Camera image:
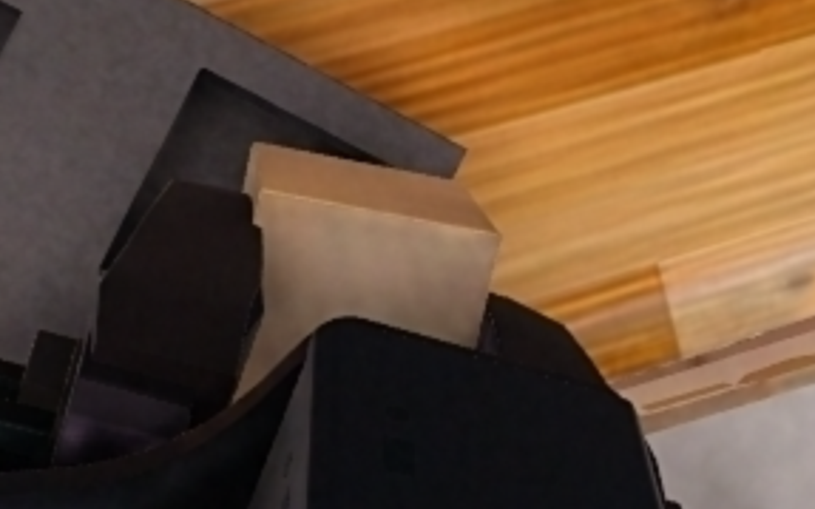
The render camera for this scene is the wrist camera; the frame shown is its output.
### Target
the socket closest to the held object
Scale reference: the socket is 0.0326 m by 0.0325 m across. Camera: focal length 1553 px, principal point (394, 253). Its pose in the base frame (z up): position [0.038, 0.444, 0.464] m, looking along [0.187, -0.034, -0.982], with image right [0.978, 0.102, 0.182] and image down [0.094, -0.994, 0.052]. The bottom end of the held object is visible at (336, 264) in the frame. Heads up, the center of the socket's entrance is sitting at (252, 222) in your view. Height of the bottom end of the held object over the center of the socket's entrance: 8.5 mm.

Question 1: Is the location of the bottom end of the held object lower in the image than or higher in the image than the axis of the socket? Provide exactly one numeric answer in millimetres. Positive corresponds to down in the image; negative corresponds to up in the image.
+5.6
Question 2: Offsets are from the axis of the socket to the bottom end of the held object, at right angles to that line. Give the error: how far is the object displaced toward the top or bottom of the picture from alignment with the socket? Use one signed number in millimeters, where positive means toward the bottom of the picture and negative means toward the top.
+5.6 mm
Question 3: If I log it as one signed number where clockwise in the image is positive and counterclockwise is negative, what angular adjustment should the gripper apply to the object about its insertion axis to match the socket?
16°
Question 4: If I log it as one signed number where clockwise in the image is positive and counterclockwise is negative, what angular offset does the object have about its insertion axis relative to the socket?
-16°
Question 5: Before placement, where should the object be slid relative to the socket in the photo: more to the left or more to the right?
It should be slid more to the left.
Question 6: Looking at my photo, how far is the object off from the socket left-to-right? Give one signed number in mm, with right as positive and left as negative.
+10.8 mm
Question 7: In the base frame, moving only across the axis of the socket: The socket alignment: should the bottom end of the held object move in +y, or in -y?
+y
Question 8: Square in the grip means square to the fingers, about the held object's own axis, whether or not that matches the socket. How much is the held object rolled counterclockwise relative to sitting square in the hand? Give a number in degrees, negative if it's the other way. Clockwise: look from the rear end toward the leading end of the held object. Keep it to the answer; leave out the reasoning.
+6
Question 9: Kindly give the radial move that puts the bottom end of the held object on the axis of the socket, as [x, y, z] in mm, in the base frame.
[-11.3, 4.4, 0.0]
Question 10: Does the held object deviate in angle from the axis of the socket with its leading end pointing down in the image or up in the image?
Up
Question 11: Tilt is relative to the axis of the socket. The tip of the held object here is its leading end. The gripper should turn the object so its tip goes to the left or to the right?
So the tip goes to the left.
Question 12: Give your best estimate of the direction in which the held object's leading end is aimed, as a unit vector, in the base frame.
[0.04, 0.21, -0.98]
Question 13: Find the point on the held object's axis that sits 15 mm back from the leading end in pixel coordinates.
(346, 295)
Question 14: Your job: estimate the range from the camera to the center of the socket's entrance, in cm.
22.0 cm
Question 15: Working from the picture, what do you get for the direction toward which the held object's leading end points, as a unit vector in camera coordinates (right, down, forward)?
[-0.12, -0.26, 0.96]
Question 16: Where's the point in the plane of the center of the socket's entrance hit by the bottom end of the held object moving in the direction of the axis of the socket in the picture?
(328, 260)
